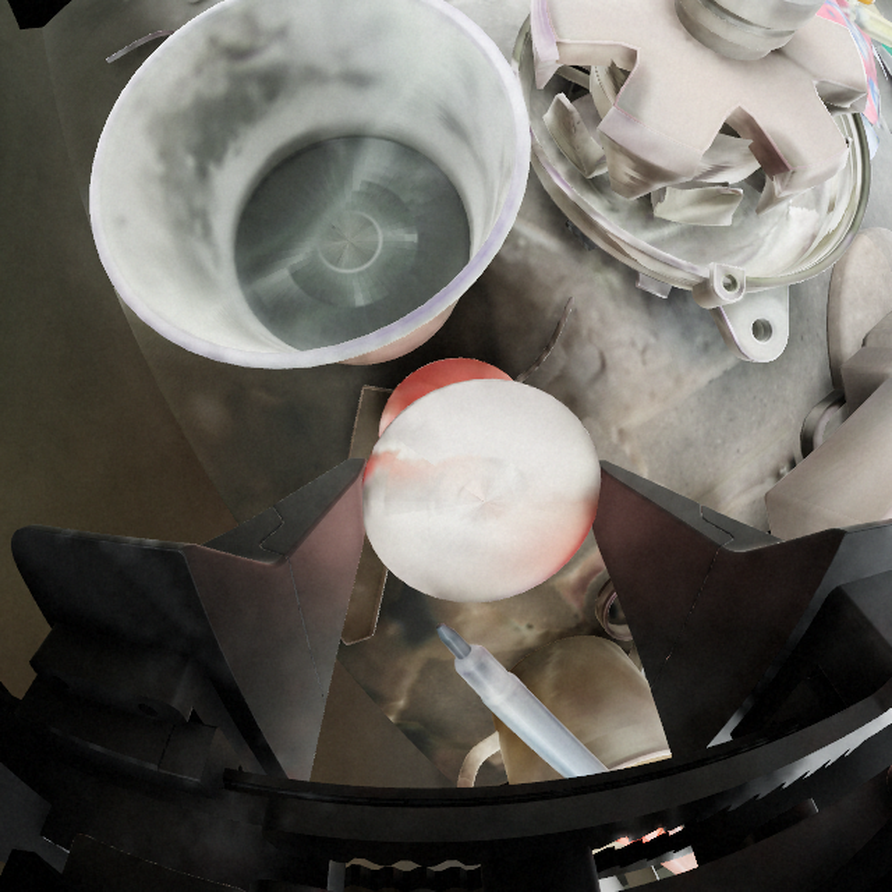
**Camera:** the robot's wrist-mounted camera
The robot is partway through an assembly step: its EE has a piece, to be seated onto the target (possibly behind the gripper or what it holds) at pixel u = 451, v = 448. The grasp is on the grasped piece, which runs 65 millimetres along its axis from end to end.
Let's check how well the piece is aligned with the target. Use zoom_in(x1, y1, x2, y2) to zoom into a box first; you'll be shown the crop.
zoom_in(250, 280, 690, 720)
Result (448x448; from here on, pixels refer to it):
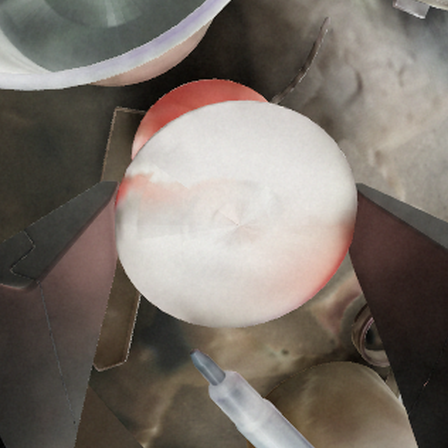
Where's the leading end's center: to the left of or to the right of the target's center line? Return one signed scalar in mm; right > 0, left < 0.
1.2
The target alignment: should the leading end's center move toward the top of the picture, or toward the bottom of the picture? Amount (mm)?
Down, 6.7 mm
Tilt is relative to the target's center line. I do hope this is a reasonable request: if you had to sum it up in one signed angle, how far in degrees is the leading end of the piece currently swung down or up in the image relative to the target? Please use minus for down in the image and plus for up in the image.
+5°
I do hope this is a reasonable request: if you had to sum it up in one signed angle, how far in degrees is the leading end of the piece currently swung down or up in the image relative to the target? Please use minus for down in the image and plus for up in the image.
+5°
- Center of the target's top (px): (205, 170)
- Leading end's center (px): (210, 156)
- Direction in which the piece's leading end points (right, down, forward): [-0.06, -0.26, 0.96]
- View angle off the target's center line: 11°
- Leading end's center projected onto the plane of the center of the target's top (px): (208, 153)
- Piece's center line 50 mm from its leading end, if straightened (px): (230, 185)
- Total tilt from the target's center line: 5°
